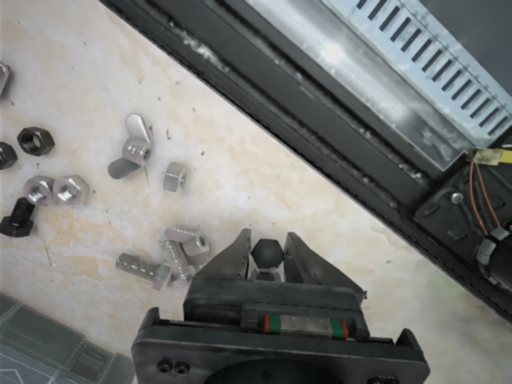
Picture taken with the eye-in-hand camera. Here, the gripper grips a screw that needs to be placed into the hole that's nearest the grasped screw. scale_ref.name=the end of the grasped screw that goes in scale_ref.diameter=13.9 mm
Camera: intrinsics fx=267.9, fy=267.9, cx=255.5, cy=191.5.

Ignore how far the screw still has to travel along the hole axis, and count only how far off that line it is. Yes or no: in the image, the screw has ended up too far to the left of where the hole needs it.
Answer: Yes
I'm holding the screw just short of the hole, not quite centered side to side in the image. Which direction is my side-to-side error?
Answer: Leftward.
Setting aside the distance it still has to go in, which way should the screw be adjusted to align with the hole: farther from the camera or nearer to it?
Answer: Farther
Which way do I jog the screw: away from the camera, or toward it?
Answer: away
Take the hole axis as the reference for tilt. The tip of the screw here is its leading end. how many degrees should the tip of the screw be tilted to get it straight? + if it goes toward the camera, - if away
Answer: +14.4°
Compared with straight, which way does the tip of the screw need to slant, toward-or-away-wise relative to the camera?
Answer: Toward the camera
